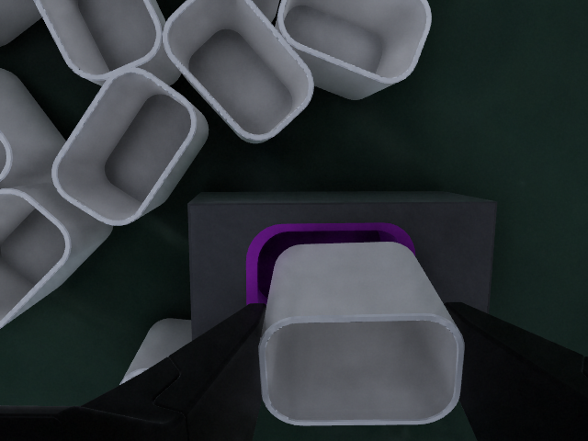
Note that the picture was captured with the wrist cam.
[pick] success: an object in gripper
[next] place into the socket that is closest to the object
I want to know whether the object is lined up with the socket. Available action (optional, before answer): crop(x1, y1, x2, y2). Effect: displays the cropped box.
crop(190, 130, 460, 400)
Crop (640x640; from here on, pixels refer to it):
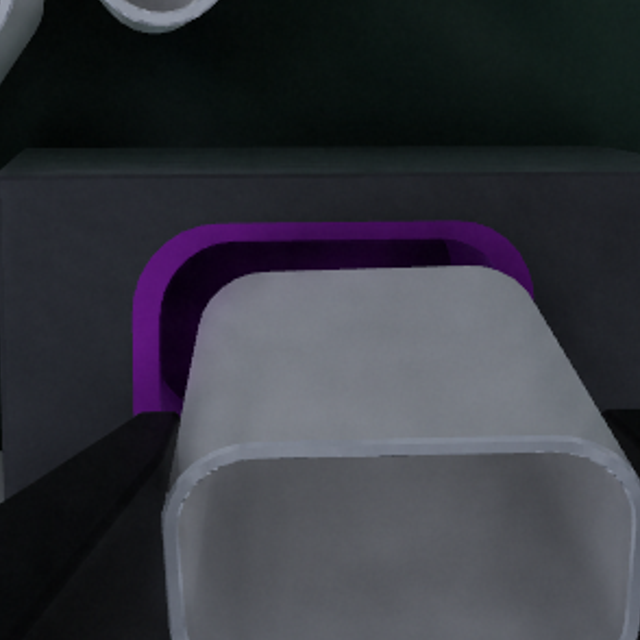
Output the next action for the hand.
Swing the object's tail end 8.2° right and 9.0° up in the image, pivoting on its leading end. Twist it 3.3° clockwise, as seen from its tail end. Shift the object 3.0 mm left. Then push it straight in.
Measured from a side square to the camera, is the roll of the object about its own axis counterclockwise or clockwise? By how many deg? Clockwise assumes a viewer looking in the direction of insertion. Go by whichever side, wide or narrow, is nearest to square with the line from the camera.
8.1° clockwise
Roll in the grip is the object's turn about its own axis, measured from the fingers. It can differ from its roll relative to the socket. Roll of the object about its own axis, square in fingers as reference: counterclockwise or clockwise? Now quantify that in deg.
1.0° counterclockwise
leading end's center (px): [367, 366]
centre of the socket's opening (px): [336, 357]
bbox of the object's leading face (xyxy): [199, 263, 537, 463]
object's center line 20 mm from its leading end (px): [381, 448]
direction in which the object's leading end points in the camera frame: [0.04, -0.30, 0.95]
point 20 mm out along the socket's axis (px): [371, 407]
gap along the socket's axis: 5.2 mm
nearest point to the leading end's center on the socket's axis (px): [344, 368]
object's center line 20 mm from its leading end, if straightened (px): [408, 421]
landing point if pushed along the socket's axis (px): [358, 355]
